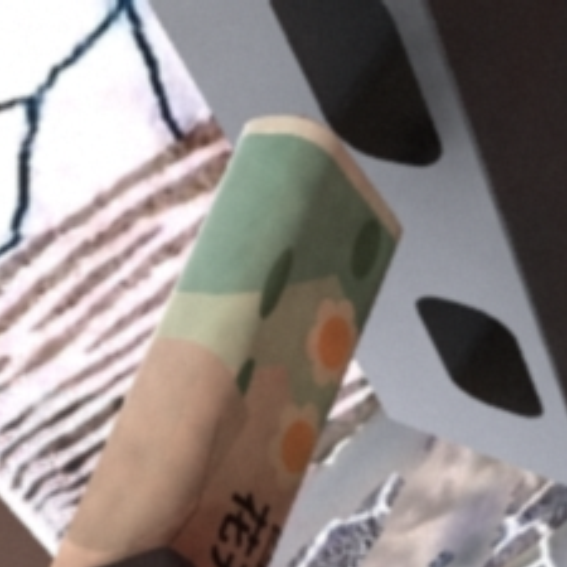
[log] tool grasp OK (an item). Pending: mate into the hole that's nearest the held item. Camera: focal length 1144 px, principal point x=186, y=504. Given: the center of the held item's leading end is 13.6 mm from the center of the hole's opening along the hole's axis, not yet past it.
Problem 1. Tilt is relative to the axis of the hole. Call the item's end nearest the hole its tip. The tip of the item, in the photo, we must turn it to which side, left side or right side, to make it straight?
right

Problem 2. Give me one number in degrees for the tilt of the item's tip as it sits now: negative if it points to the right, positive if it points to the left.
+12°

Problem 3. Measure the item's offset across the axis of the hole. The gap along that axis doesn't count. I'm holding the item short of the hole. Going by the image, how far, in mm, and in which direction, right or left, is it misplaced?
4.2 mm, right

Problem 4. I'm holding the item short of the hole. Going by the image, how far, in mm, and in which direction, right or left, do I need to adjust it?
4.2 mm, left

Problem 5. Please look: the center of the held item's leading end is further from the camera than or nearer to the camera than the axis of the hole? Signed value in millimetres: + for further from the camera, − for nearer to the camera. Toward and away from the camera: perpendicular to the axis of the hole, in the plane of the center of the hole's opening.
-2.7

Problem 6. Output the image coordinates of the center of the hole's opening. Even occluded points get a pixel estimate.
x=356, y=74

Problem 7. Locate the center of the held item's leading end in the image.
x=327, y=177

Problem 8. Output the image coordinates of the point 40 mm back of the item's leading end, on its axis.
x=191, y=503

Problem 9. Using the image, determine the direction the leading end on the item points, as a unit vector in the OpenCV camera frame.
[0.38, -0.91, 0.18]

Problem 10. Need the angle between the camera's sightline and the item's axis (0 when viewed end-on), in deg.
62°

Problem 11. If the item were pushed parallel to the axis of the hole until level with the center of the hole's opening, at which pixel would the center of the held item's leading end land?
x=393, y=86

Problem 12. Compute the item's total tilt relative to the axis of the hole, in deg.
12°
